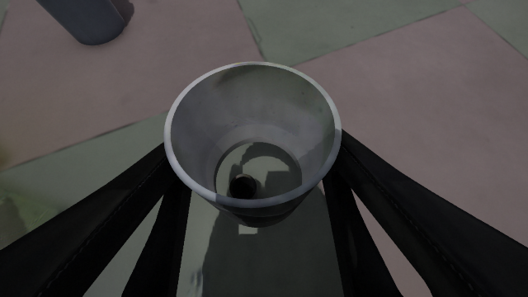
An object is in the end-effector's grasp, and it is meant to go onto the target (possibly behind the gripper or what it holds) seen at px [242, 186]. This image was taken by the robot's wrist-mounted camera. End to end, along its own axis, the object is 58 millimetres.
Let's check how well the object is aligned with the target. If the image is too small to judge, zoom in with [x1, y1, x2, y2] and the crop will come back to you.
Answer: [180, 100, 320, 240]
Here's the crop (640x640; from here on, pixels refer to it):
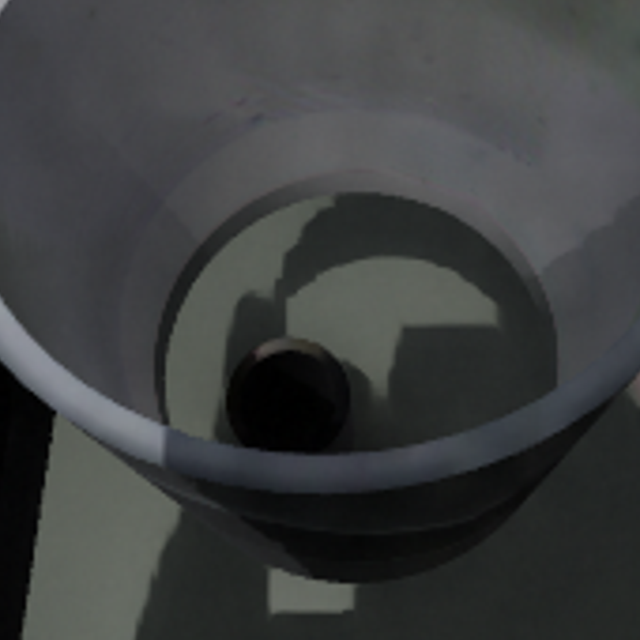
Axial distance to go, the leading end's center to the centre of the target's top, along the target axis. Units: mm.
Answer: Hard to tell from nearly end-on: probably 5 to 18 mm. A look from the side would help.
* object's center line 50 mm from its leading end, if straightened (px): (343, 210)
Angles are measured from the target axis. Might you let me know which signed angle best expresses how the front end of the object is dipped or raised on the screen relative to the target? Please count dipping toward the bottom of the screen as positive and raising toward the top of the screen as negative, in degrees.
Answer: +6°
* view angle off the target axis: 12 degrees
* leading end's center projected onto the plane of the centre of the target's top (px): (360, 379)
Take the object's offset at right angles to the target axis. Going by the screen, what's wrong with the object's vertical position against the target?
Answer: It's high
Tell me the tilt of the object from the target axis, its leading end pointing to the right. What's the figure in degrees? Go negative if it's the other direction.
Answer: 0
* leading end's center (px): (358, 358)
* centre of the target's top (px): (287, 397)
